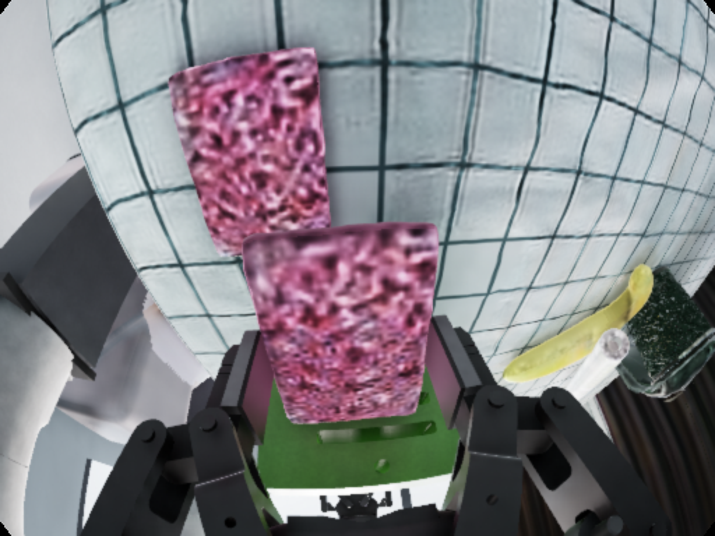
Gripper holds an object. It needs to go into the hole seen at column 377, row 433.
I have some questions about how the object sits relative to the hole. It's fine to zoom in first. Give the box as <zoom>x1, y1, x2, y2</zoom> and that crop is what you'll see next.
<zoom>200, 190, 510, 500</zoom>
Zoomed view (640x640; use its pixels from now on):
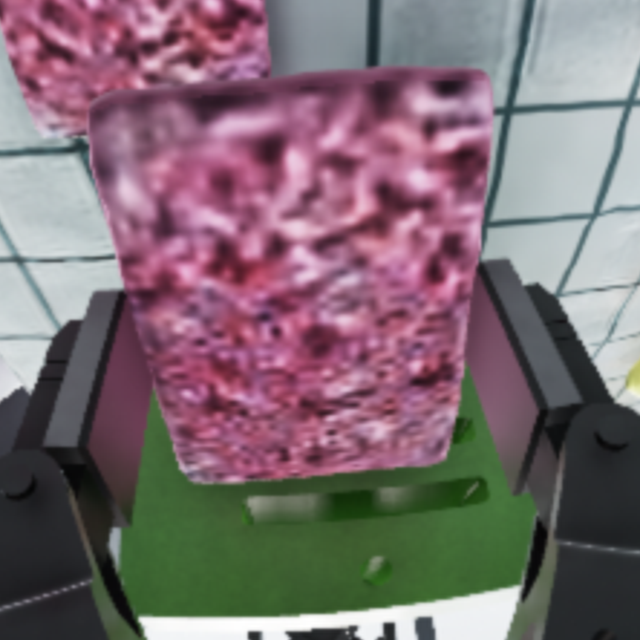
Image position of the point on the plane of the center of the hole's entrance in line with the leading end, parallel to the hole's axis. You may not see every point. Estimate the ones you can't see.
(315, 491)
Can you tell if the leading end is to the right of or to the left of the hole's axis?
left
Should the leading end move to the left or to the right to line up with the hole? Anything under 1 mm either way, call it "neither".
right
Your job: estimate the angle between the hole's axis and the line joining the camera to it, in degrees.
17
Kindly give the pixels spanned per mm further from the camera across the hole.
3.6
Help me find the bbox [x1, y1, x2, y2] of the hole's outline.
[241, 477, 487, 525]
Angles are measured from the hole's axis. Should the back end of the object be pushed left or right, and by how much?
Right, 7°
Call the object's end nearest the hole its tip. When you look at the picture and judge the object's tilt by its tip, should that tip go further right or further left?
The tip should go further left.
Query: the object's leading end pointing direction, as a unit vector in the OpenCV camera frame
[0.03, 0.89, 0.46]
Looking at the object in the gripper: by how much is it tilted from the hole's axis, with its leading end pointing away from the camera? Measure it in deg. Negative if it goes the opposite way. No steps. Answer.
-14
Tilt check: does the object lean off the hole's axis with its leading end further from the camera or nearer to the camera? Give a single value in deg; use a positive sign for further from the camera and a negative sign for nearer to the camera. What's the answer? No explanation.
-14
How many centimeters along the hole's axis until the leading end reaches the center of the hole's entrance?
Hard to tell from this far: probably 0.20 to 2.00 cm. A closer look would help.
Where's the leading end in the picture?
(317, 471)
